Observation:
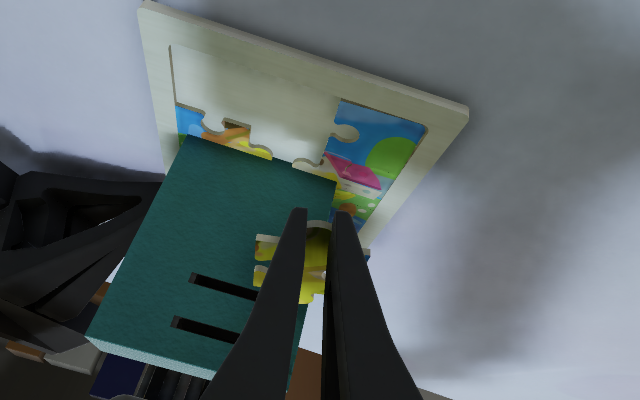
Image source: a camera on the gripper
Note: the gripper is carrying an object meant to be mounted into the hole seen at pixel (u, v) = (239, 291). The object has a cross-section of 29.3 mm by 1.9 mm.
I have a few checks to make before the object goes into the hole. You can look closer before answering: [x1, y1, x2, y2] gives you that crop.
[60, 80, 380, 400]
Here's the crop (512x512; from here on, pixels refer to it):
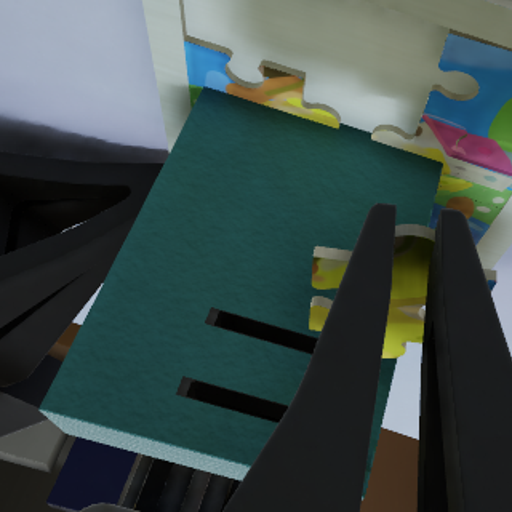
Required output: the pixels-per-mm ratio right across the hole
4.7
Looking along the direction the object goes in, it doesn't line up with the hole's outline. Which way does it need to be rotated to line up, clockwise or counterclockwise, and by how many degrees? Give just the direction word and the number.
clockwise 8
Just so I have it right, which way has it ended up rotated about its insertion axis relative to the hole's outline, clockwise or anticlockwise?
Anticlockwise
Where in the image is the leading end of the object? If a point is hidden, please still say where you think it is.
(379, 353)
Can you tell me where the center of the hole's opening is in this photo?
(286, 338)
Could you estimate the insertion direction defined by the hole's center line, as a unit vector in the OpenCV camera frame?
[-0.23, 0.48, 0.84]
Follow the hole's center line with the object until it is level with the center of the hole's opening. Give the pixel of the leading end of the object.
(372, 364)
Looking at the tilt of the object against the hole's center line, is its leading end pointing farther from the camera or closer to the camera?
closer
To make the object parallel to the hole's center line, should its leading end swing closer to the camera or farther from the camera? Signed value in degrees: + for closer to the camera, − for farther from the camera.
-2
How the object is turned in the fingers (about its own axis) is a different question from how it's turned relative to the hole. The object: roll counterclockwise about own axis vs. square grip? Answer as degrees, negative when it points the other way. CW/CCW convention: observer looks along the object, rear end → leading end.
-1
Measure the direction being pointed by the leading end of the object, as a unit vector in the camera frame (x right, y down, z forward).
[-0.15, 0.55, 0.82]
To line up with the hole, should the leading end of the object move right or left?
left
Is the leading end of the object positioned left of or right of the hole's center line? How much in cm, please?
1.9 cm right
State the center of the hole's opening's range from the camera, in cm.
15.0 cm
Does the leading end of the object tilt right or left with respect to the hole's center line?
right
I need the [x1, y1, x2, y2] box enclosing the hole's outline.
[213, 310, 357, 365]
